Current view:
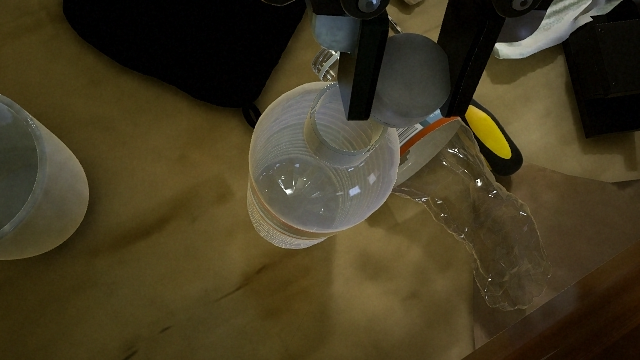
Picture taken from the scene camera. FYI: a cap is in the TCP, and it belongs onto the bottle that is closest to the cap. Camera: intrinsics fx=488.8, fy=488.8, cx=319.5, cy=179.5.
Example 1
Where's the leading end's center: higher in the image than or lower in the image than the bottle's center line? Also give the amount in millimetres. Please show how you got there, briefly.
Leading end at (397, 88), bottle at (350, 117)
Gap along the axis ≈ 3.5 mm
Pushed straight on, it lands at (393, 92)
Its miss has a component of 26.4 px up in the image
Scale that way ≈ 2.92 px/mm
Offset = 26.4 / 2.92 = 9.0 mm
So: Higher, 9.0 mm
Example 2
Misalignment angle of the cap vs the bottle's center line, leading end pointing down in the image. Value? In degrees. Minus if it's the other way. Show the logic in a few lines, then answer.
Leading end at (397, 88)
10 mm back along its center line: (406, 79)
If it were straight, that would be at (406, 76)
The difference has a component of 2.9 px down in the image
At about 3.11 px/mm, that's 2.9 / 3.11 = 0.9 mm
Its back end leans asin(0.9 / 10) = 5° that way, so its leading end points up in the image
So: -5
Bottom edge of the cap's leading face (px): (397, 129)
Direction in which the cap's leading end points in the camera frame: [-0.12, 0.10, 0.99]
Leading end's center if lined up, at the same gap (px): (352, 113)
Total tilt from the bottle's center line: 6°
